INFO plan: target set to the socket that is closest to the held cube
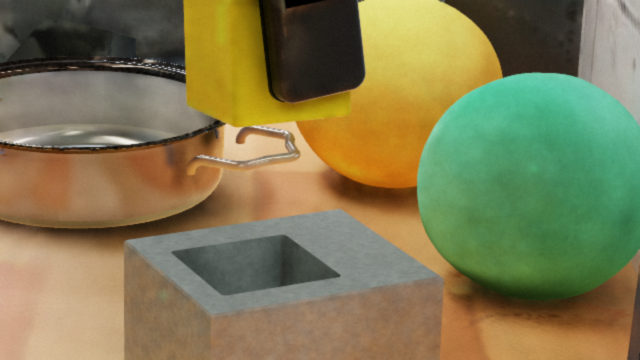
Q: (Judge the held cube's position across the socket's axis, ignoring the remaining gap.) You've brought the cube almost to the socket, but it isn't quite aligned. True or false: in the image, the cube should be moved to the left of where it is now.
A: True
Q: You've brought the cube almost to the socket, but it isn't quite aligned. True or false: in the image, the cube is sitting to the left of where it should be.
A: False
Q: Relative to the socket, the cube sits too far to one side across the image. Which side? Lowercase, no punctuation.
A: right
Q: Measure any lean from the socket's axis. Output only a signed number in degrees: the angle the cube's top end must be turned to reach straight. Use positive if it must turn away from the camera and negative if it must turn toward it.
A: -6
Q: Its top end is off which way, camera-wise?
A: Away from the camera.
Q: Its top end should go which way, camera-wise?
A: Toward the camera.
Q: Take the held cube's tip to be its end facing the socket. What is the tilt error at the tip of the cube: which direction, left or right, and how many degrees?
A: Right, 2°
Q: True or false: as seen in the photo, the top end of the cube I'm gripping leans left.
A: True
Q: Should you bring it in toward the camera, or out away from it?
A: In toward the camera
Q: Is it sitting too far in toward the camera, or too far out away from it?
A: Too far out away from it
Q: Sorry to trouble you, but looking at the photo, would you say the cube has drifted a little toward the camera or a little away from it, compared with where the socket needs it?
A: away
